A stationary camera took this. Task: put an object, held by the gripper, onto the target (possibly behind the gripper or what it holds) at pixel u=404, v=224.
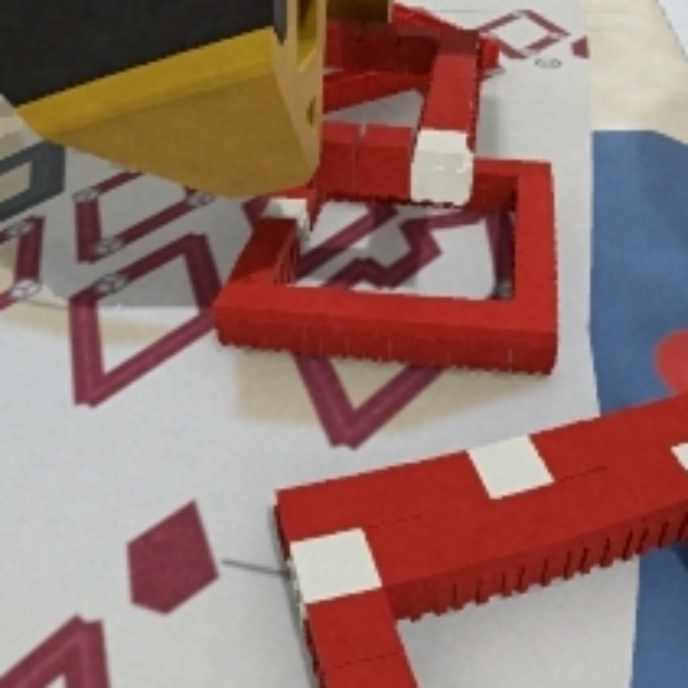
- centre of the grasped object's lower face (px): x=316, y=109
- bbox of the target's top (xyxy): [209, 149, 559, 333]
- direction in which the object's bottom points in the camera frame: [0.04, 0.84, 0.54]
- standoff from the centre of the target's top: 18.1 mm
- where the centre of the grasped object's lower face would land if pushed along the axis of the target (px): x=323, y=196

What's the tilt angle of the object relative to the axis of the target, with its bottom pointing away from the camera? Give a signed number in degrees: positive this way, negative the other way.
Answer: 1

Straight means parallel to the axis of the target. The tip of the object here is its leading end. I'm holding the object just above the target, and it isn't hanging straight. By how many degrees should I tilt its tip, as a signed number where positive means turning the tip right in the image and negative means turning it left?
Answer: 3°

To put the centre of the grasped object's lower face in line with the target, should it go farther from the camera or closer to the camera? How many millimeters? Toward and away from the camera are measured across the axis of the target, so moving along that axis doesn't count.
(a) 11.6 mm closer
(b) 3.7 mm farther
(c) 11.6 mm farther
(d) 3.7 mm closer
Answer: a

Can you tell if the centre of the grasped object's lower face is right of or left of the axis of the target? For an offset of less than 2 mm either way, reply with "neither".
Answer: left

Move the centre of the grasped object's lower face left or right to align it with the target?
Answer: right

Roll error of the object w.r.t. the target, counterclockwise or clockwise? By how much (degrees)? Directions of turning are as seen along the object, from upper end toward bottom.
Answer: 1 deg clockwise
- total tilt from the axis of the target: 3 deg
